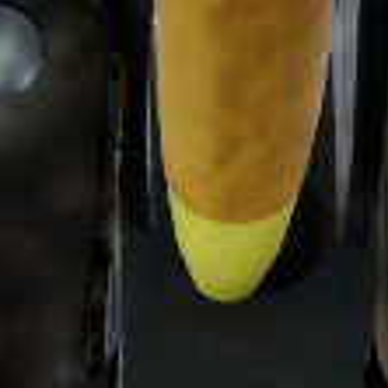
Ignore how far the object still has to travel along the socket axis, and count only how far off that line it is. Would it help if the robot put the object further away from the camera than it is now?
Yes
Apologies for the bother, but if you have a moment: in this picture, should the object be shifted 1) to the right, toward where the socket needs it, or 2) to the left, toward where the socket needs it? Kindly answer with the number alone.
1
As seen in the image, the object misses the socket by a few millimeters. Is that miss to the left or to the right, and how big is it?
To the left, 2 mm
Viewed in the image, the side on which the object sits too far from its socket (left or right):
Left
